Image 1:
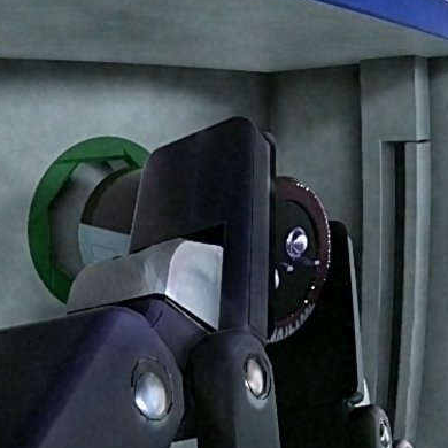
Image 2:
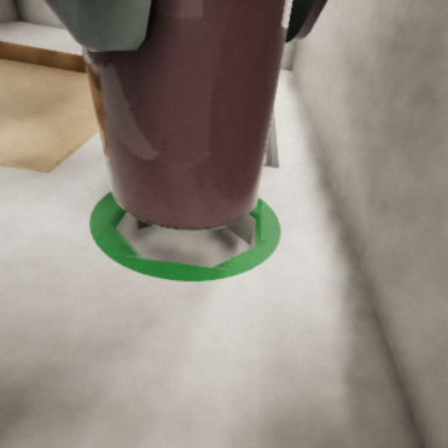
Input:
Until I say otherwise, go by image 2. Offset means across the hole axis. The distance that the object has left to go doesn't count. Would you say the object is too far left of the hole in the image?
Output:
Yes

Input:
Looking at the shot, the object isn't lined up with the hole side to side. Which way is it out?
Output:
Left

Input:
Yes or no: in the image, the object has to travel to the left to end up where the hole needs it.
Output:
No

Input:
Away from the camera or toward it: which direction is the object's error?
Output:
Toward the camera.

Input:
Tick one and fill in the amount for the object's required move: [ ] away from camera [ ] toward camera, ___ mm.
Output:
Away from camera, 1.7 mm
